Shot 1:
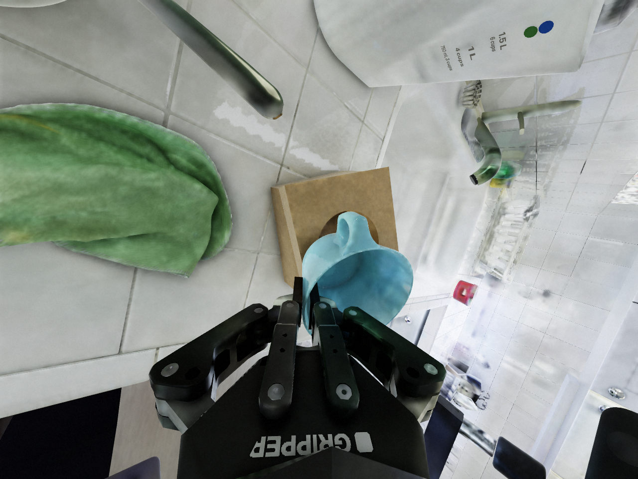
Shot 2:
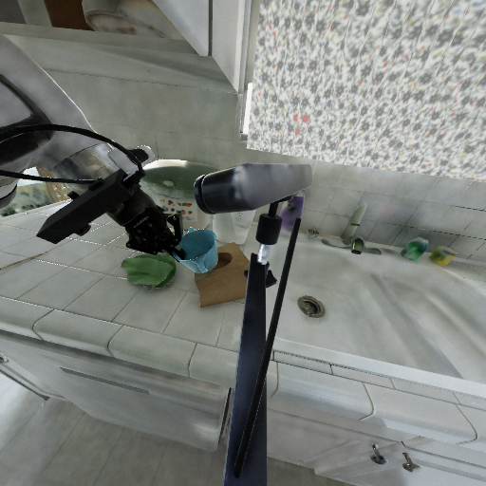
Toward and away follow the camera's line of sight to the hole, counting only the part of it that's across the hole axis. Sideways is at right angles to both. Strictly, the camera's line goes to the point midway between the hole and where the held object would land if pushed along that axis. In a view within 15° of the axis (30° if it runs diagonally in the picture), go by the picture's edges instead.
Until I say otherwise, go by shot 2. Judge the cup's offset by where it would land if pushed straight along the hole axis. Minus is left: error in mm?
-29.0 mm
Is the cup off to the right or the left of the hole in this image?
The left
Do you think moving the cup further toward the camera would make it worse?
Yes
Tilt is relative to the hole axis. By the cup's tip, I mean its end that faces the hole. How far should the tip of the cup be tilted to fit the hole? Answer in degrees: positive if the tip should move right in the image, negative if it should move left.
-6°
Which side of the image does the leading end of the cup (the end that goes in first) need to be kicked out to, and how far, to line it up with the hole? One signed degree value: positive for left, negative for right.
6°
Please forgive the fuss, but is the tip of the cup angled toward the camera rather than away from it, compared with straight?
No
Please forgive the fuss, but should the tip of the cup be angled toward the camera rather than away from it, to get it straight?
Yes
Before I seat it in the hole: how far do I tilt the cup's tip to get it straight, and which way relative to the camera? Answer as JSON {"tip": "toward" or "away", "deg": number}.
{"tip": "toward", "deg": 17}
